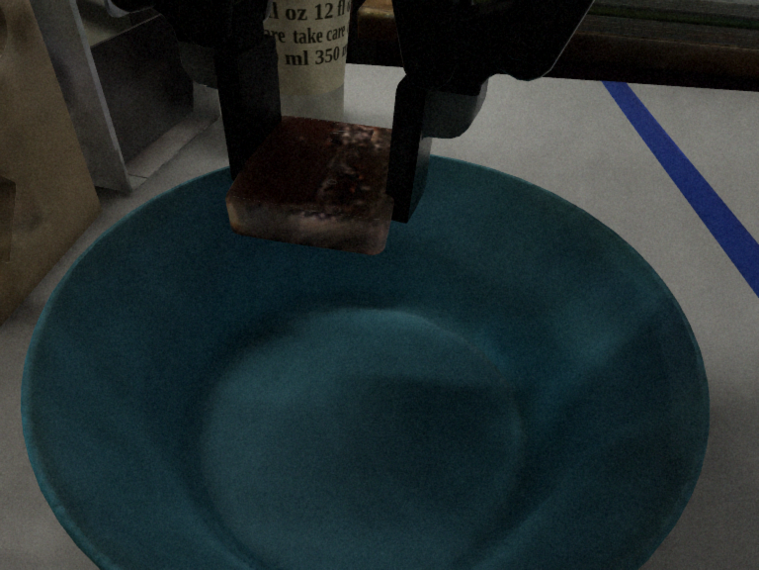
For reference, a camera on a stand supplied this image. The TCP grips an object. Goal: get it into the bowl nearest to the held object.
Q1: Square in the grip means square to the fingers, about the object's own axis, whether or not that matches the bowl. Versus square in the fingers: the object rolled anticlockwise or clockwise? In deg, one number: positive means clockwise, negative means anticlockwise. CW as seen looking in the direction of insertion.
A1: -9
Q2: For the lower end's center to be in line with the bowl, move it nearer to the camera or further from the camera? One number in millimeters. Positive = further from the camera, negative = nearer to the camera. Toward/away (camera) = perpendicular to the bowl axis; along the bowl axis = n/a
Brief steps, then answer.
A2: Lower end at (323, 199), bowl at (374, 293)
Gap along the axis ≈ 13.3 mm
Pushed straight in, it lands at (324, 234)
Its miss has a component of 57.6 px further from the camera
Scale that way ≈ 2.07 px/mm
Offset = 57.6 / 2.07 = 27.8 mm
So: -27.8
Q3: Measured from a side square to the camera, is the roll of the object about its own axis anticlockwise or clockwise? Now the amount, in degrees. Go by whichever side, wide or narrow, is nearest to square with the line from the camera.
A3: 15° clockwise
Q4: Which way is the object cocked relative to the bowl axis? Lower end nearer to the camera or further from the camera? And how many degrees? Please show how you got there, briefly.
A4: If it were straight, the object would be seen about 58° from end-on
It's seen about 55° from end-on
Its upper end leans 58 - 55 = 3° nearer to the camera, so its lower end points further from the camera
So: 3° further
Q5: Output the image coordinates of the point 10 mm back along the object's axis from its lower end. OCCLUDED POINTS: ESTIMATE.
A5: (322, 171)
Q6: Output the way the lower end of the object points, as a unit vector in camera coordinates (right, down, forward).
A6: [-0.04, 0.71, 0.70]
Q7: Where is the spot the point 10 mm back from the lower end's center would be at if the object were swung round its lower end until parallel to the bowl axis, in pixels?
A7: (323, 170)
